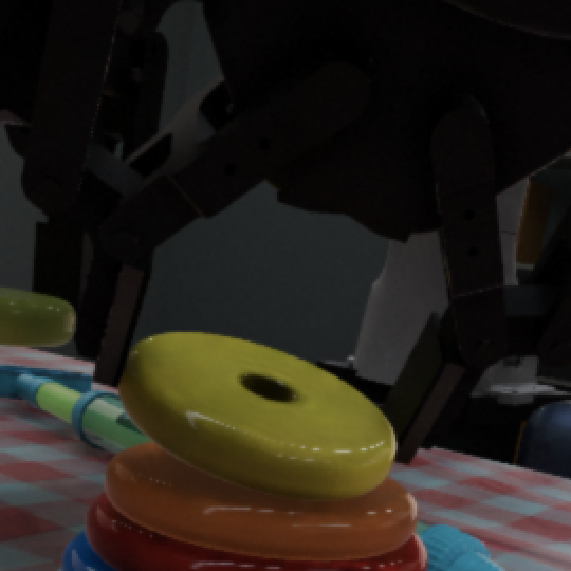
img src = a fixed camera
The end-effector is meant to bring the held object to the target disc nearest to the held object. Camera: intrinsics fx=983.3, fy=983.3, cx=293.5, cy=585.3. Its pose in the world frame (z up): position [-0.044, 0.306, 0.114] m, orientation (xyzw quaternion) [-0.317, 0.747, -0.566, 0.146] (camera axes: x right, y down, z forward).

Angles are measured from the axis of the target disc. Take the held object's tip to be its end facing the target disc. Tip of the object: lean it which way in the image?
Right

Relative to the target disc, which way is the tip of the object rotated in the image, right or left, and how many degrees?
Left, 11 degrees

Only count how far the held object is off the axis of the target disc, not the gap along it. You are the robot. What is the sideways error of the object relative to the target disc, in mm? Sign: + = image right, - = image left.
-5 mm
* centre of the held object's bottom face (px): (252, 434)

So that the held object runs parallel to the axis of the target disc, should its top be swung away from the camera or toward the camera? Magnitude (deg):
away, 12 degrees

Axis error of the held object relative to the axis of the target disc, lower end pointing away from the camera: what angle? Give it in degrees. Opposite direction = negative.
12
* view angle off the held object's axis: 68 degrees
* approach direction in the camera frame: [-0.14, 0.94, 0.32]
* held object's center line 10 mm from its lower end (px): (263, 401)

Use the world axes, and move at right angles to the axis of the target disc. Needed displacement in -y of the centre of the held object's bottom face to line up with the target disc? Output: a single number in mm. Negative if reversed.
7

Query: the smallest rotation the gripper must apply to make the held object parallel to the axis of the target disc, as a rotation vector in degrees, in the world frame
[2, 16, 0]
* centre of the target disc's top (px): (265, 471)
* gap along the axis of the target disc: 11 mm
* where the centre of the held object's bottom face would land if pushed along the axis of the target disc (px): (247, 473)
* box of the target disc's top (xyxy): [115, 437, 413, 513]

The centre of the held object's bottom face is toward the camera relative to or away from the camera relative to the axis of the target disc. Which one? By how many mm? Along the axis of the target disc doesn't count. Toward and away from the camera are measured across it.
Hard to tell from this view: somewhere between 8 mm toward and 4 mm away. A closer look or another angle would help.
